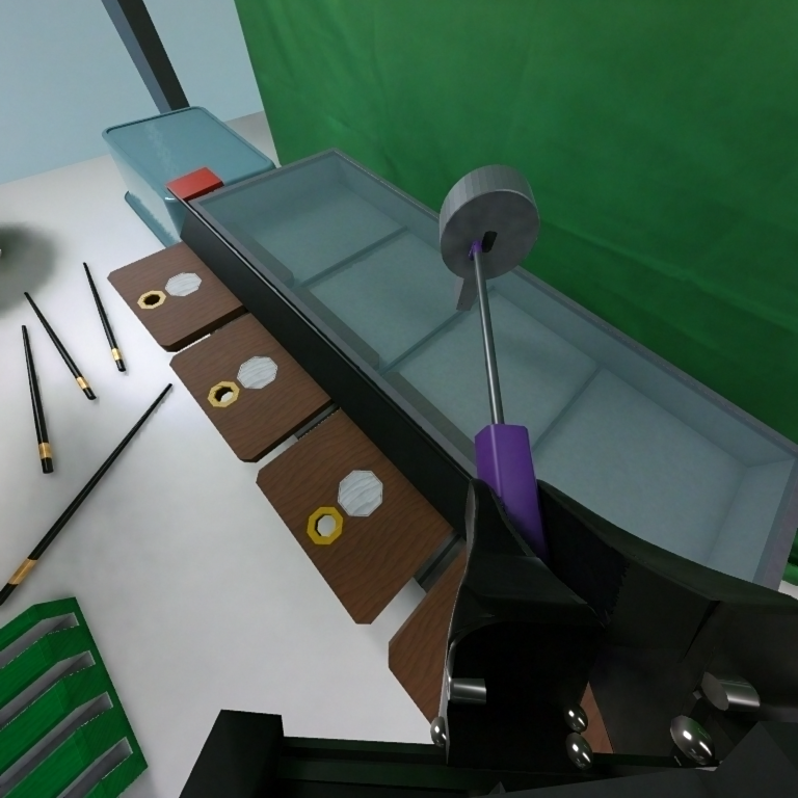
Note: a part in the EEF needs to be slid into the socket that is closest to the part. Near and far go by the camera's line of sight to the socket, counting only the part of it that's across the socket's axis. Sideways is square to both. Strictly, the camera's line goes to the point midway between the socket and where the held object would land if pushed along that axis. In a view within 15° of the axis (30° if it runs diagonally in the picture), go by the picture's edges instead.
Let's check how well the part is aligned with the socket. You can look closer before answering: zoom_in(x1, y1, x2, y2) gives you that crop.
zoom_in(440, 200, 550, 310)
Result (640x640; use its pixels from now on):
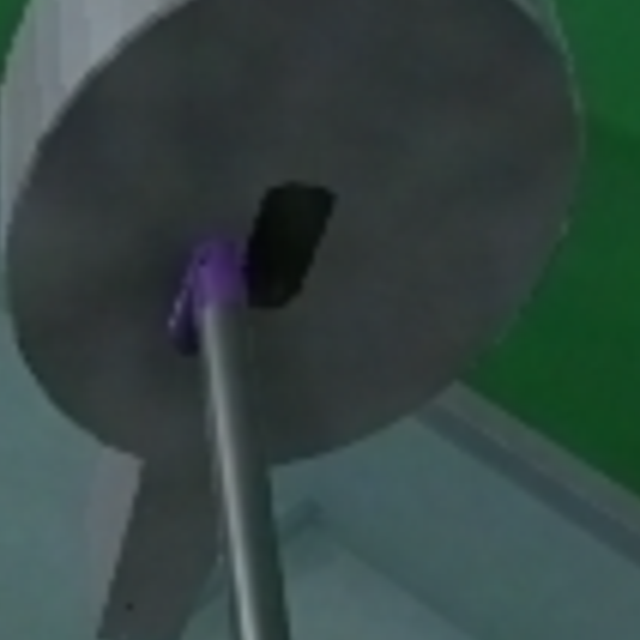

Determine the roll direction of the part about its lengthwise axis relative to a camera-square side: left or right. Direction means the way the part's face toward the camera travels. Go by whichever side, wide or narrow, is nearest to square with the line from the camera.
Right
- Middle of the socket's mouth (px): (281, 248)
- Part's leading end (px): (203, 285)
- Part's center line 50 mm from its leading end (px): (241, 620)
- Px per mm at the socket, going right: 9.6
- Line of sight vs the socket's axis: 36.3°
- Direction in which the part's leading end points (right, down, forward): [0.04, -0.90, 0.44]
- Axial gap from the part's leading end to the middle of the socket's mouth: 6 mm
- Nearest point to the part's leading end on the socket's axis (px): (287, 285)
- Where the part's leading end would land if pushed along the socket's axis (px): (198, 249)
